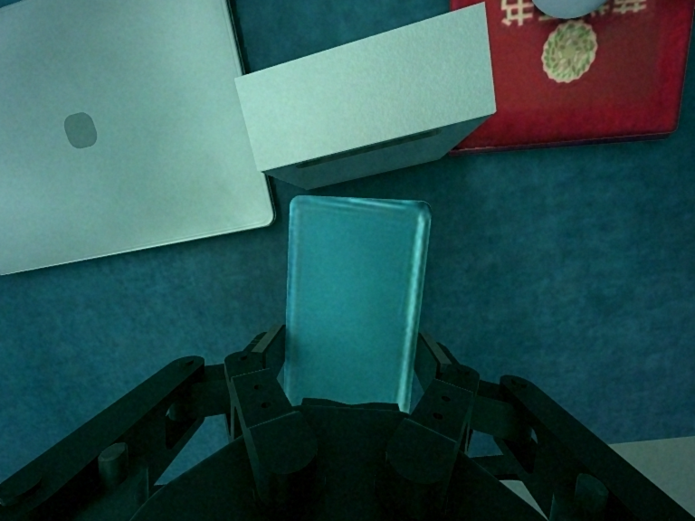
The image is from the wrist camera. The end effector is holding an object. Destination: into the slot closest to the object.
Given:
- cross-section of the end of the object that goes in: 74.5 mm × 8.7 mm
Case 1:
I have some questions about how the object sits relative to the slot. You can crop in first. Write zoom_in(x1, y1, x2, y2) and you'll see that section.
zoom_in(130, 40, 560, 470)
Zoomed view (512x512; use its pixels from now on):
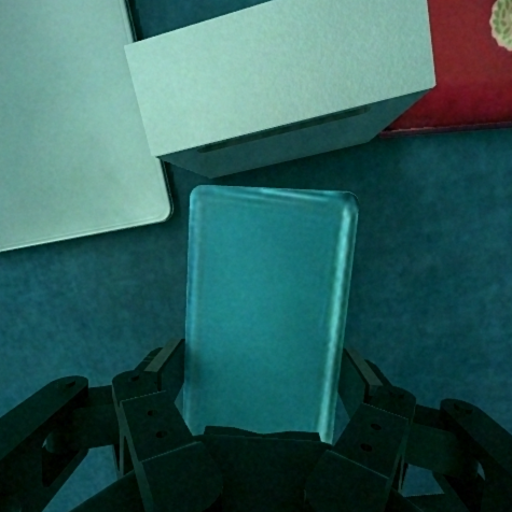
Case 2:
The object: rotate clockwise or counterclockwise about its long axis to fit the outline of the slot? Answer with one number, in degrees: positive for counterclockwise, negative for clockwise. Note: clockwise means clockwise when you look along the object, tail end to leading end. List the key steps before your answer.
Across its leading end, its midline runs from (195, 184) to (350, 189)
Matched to the slot, that would run from (197, 185) to (352, 188)
So it's rolled about 5° clockwise
So: 5
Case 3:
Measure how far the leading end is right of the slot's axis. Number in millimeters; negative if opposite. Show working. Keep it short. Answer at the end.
Leading end at (272, 187), slot at (280, 131)
Gap along the axis ≈ 22.7 mm
Pushed straight in, it lands at (262, 132)
Its miss has a component of 18.6 px left
Scale that way ≈ 2.37 px/mm
Offset = 18.6 / 2.37 = 7.8 mm
So: -7.8
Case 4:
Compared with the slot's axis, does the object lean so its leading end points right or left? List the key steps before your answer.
Leading end at (272, 187)
50 mm back along its center line: (268, 298)
If it were straight, that would be at (294, 296)
The difference has a component of 25.2 px left
At about 2.18 px/mm, that's 25.2 / 2.18 = 11.6 mm
Its tail end leans asin(11.6 / 50) = 13° that way, so its leading end points right
So: right
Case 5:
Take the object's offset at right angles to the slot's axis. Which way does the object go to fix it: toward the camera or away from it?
Away from the camera, 4.6 mm.
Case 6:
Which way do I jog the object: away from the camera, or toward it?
away
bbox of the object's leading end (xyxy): [196, 184, 351, 189]
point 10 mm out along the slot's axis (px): (285, 154)
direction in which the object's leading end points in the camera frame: [0.03, -0.99, -0.17]
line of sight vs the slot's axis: 76°
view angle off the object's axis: 86°
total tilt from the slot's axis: 13°
